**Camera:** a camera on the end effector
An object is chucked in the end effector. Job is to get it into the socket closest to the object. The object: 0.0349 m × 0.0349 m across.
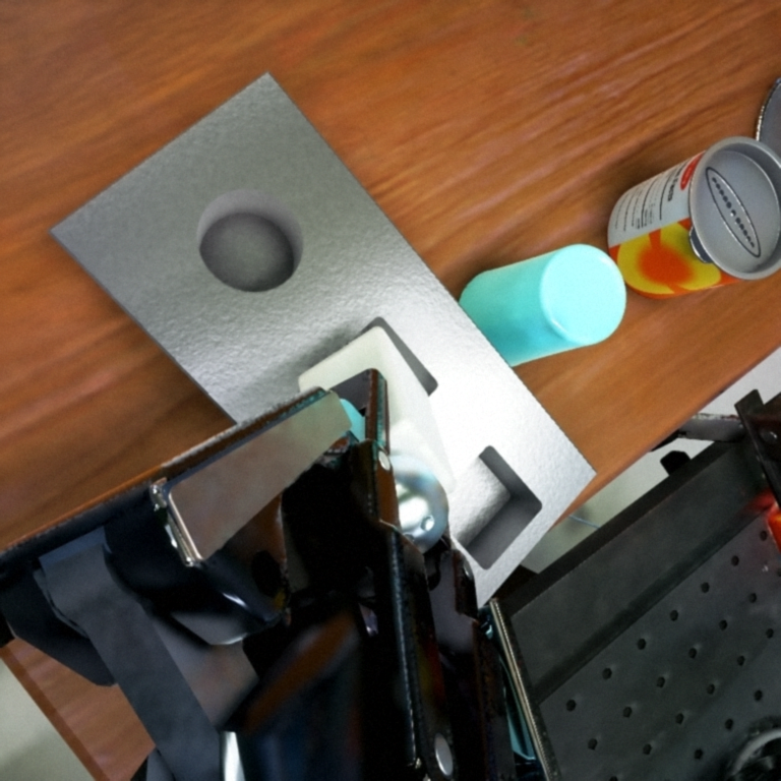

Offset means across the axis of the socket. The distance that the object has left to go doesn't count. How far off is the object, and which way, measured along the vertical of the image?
1.9 mm toward the bottom
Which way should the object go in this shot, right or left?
It should go right.
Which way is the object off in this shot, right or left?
It's off to the left.
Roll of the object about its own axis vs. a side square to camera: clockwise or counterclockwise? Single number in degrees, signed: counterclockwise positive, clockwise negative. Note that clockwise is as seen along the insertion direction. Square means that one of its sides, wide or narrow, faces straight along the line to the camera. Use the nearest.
19.4
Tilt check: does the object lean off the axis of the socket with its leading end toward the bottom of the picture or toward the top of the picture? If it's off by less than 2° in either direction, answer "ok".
Up
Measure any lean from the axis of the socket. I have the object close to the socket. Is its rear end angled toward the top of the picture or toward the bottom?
Bottom
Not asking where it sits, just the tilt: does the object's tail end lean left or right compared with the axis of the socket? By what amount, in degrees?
5.6° left
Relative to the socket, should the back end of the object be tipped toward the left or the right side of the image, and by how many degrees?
Toward the right side, 5.6 degrees
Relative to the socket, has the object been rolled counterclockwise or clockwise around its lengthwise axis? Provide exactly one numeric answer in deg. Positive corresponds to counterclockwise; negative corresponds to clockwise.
-4.4
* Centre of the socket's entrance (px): (377, 382)
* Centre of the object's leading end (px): (364, 386)
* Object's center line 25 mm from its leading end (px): (373, 422)
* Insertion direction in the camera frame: [-0.30, 0.02, 0.95]
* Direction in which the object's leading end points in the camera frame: [-0.17, -0.46, 0.87]
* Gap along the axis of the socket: 10.9 mm
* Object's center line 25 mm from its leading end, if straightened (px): (384, 384)
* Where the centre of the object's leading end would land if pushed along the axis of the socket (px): (356, 387)
